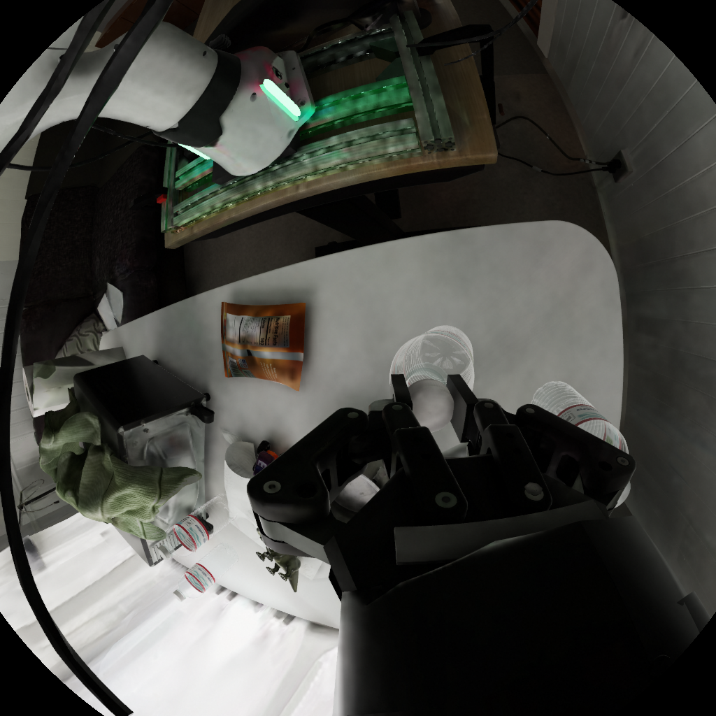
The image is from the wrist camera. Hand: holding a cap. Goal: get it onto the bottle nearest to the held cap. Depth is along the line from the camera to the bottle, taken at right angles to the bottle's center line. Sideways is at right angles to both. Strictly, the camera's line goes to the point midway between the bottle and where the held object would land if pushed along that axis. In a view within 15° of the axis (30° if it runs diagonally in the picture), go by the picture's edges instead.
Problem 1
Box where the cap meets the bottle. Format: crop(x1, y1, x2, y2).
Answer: crop(360, 330, 470, 440)
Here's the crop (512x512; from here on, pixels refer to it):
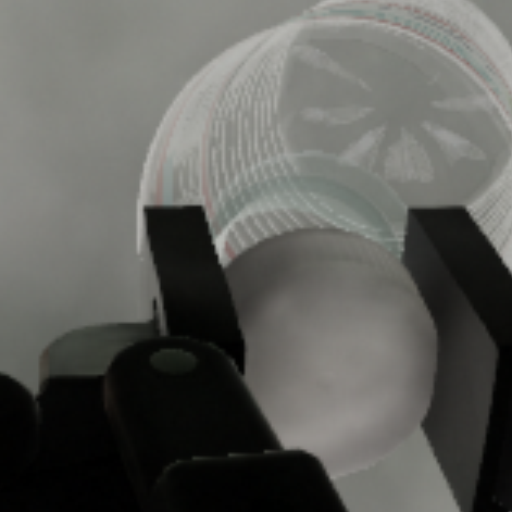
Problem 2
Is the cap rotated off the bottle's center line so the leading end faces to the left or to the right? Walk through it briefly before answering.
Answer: Leading end at x=309, y=335
10 mm back along its center line: x=324, y=376
If it were straight, that would be at x=296, y=362
The difference has a component of 31.8 px to the right
At about 8.97 px/mm, that's 31.8 / 8.97 = 3.5 mm
Its tail end leans asin(3.5 / 10) = 20° that way, so its leading end points to the left
=> left
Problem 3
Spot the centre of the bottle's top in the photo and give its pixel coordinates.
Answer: x=299, y=279
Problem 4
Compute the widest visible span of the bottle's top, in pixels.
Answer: 213 px
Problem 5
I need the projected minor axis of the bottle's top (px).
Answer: 202 px
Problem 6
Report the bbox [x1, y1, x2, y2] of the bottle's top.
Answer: [197, 176, 403, 380]
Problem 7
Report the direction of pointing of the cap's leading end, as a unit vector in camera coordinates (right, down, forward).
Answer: [0.03, -0.31, 0.95]
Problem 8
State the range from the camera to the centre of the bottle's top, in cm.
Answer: 18.8 cm
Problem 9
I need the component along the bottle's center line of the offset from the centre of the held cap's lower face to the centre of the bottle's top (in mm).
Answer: 22.1 mm
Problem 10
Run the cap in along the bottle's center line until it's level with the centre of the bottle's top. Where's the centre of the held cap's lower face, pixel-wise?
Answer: x=332, y=285
